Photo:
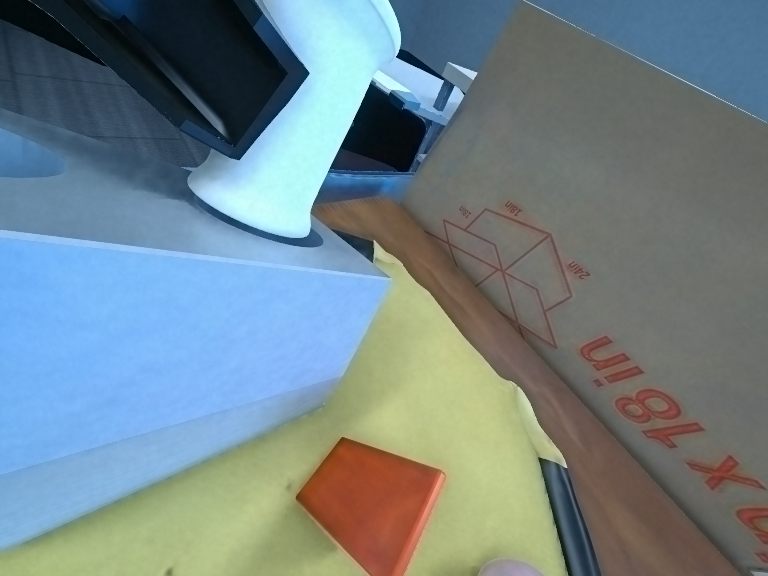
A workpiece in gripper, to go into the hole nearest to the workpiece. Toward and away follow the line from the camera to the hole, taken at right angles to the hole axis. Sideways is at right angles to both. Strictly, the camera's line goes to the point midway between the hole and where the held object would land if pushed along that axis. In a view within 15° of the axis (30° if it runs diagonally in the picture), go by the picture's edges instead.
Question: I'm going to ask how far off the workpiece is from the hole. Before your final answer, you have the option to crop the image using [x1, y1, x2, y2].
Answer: [80, 0, 440, 360]
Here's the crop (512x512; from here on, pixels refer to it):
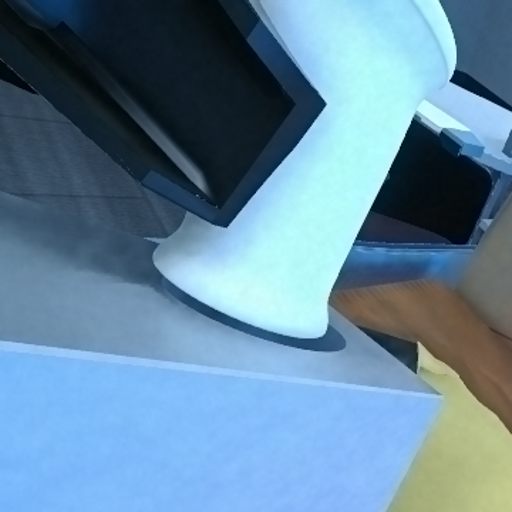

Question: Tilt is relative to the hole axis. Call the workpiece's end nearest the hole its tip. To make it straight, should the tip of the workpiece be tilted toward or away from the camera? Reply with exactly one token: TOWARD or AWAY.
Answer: TOWARD

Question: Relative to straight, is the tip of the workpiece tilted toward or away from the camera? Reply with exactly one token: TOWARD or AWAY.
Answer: AWAY

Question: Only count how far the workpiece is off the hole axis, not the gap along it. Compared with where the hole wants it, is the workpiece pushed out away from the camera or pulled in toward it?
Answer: Pulled in

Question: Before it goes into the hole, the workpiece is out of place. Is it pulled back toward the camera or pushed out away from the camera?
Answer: Pulled back

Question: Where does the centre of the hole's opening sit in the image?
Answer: (265, 311)

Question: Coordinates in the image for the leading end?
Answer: (250, 295)

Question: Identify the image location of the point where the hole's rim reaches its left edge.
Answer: (164, 275)

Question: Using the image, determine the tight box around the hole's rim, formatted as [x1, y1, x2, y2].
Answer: [162, 272, 346, 351]

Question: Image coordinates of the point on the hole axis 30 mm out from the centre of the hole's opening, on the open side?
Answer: (315, 151)

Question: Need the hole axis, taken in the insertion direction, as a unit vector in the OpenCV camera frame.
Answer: [-0.44, 0.84, 0.31]

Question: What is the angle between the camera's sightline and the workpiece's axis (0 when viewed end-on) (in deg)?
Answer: 73 degrees

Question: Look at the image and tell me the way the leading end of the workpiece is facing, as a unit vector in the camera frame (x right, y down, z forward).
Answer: [-0.52, 0.79, 0.32]

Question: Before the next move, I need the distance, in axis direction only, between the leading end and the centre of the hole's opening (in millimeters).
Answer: 2 mm

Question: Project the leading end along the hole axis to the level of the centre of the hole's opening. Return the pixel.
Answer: (246, 307)

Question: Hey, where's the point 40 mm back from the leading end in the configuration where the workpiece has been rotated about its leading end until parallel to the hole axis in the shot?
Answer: (321, 51)
